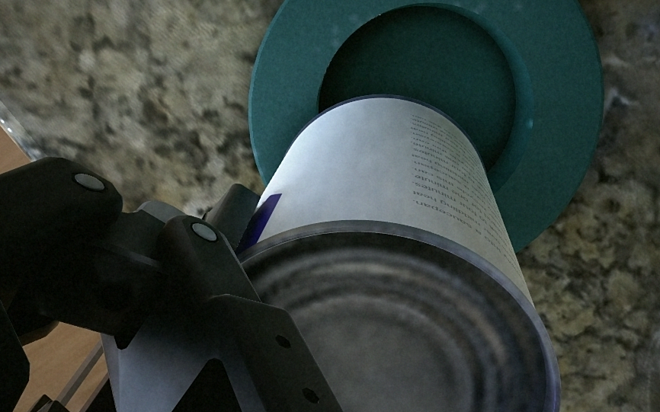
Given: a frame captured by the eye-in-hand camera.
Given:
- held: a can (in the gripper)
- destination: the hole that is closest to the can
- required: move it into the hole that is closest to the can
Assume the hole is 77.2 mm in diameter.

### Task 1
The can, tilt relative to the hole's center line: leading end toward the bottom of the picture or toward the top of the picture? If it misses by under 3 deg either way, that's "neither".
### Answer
Up
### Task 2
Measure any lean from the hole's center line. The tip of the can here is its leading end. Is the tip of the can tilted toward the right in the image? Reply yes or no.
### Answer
yes
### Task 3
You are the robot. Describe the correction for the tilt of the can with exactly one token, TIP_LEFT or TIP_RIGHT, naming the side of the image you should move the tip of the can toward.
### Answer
TIP_LEFT
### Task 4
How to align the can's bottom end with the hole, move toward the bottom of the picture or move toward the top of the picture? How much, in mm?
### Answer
27.5 mm up
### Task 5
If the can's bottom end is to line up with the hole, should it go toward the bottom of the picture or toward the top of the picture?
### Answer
Up
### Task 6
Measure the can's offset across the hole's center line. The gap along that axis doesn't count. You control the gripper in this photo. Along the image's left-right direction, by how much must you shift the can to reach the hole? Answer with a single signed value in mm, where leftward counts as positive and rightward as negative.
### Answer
-14.9 mm
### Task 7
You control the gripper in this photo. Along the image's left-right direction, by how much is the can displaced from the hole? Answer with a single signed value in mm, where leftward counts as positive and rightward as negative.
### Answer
+14.9 mm
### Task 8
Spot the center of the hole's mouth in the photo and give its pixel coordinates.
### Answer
(423, 118)
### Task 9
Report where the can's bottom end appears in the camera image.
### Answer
(380, 199)
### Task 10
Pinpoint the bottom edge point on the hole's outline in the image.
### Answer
(418, 222)
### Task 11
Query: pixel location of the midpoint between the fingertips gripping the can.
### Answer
(363, 297)
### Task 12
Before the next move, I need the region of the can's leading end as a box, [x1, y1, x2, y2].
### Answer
[277, 94, 488, 291]
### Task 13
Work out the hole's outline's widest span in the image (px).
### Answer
224
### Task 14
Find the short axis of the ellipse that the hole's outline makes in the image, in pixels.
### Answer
213
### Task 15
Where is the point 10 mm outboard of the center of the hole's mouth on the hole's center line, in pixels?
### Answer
(426, 122)
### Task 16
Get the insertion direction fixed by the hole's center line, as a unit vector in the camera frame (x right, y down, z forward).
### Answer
[0.04, -0.32, 0.95]
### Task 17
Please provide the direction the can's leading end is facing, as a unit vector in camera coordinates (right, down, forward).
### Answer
[0.12, -0.42, 0.90]
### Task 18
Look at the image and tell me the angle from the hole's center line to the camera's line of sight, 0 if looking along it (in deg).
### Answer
10
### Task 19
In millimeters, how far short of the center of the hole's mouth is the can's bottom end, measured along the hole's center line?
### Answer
Can't tell exactly from nearly end-on: probably 0 to 21 mm. A side view would help.
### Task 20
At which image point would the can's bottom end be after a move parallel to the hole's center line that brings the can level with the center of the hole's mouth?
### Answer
(379, 193)
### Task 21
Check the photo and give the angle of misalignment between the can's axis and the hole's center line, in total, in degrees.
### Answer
8
